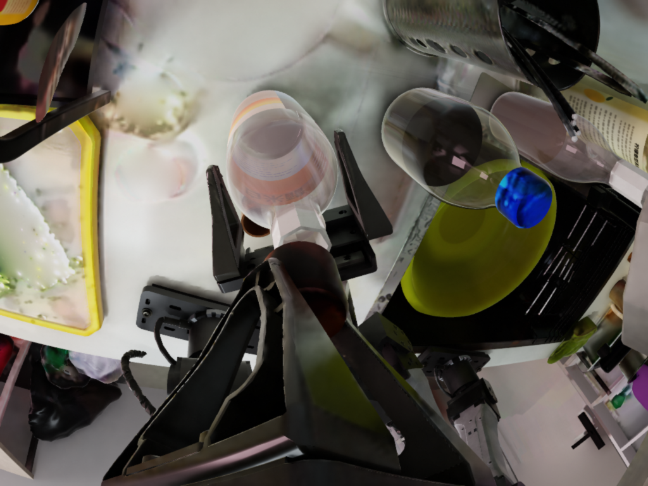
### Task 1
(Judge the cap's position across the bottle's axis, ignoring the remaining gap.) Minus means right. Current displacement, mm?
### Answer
4 mm
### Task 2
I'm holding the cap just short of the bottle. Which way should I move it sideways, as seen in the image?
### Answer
Right.
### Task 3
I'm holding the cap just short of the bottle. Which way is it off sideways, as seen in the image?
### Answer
Left.
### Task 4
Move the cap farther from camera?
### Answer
Yes
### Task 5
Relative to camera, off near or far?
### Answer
Near
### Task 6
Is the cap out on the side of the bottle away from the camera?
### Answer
No
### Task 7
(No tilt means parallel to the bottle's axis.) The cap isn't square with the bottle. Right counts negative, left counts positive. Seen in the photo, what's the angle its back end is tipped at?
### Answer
2.9°
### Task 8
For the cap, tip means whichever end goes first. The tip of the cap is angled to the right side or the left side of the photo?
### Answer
It is angled to the right side.
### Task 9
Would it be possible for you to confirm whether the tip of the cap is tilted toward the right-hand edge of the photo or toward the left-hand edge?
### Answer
It is tilted toward the right-hand edge.
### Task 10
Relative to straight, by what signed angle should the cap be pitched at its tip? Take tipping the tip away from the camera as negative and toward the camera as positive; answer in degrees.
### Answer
+4.5°
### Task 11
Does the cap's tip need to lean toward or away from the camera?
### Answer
It needs to lean toward the camera.
